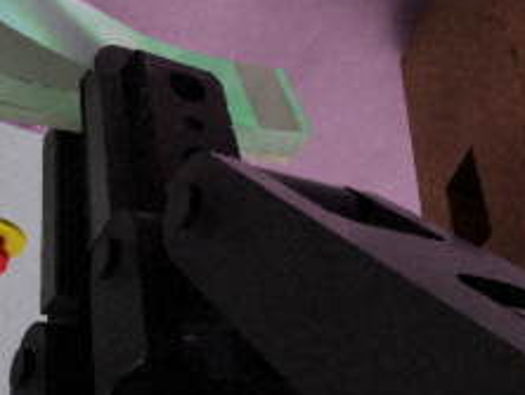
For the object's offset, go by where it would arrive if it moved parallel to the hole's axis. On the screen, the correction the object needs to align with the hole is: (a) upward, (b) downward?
(b) downward

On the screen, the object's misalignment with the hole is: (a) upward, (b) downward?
(a) upward

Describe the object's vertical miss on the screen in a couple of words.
Too far up

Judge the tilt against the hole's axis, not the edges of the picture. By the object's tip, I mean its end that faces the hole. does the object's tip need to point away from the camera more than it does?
no

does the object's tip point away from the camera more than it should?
yes

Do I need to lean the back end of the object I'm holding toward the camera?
No.

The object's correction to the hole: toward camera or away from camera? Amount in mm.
Toward camera, 18 mm.

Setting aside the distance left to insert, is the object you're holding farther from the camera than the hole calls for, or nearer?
Farther
